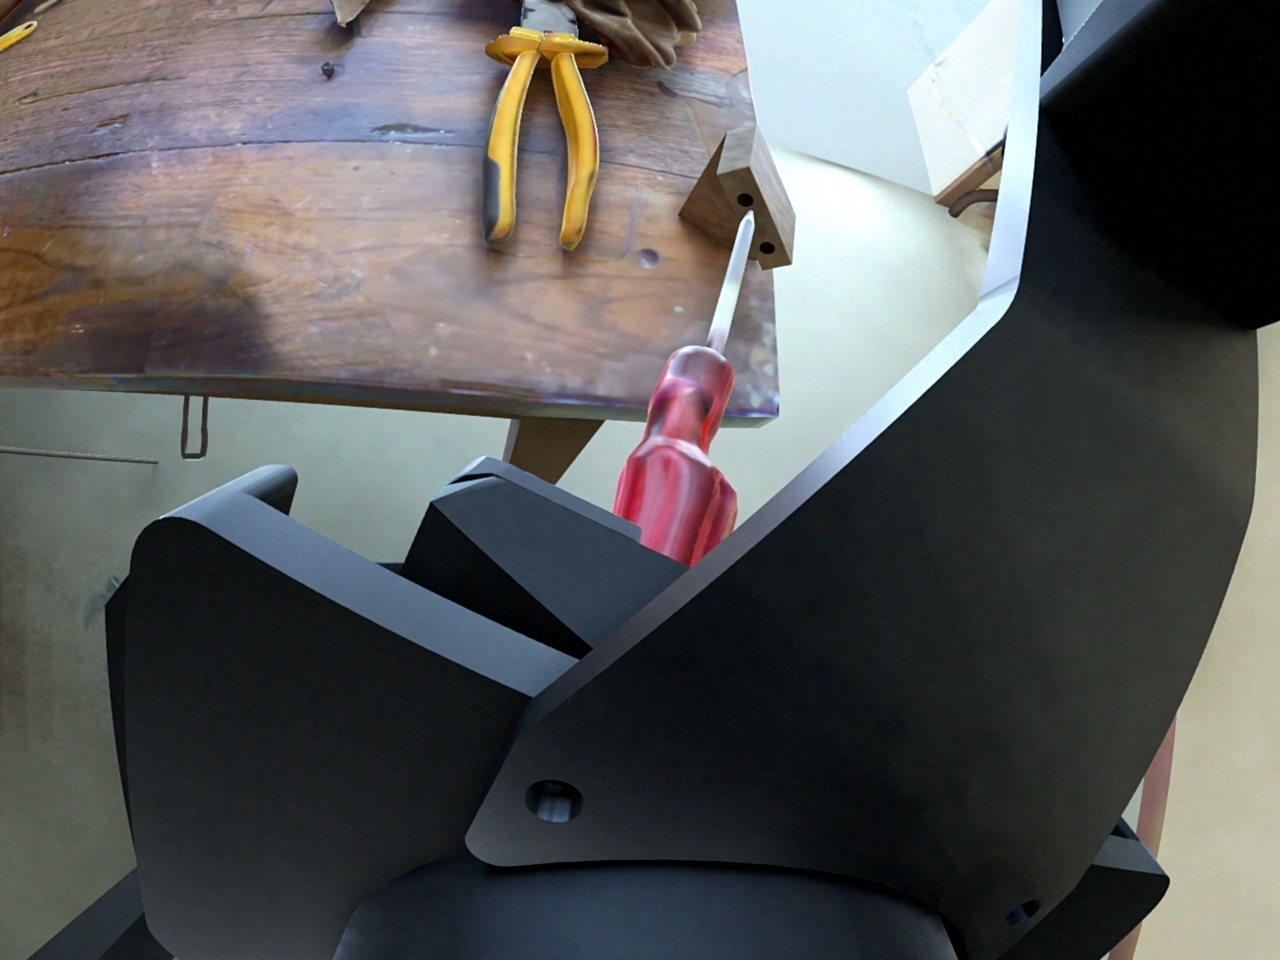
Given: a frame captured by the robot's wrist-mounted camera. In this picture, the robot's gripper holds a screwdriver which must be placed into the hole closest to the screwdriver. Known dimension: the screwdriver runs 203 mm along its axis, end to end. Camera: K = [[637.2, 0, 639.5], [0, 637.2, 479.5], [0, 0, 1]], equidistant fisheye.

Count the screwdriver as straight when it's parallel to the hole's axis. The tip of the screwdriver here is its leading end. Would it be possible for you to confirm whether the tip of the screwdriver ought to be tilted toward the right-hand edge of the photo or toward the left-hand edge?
It ought to be tilted toward the left-hand edge.

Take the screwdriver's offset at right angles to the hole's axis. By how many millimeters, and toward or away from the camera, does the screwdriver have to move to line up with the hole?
2.4 mm toward the camera.

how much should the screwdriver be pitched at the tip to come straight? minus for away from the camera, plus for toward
+7.2°

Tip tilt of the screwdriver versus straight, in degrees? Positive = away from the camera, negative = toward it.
+7.2°

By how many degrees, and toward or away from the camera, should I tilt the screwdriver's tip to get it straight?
7.2 degrees, toward the camera.

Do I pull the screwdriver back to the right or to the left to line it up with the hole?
left
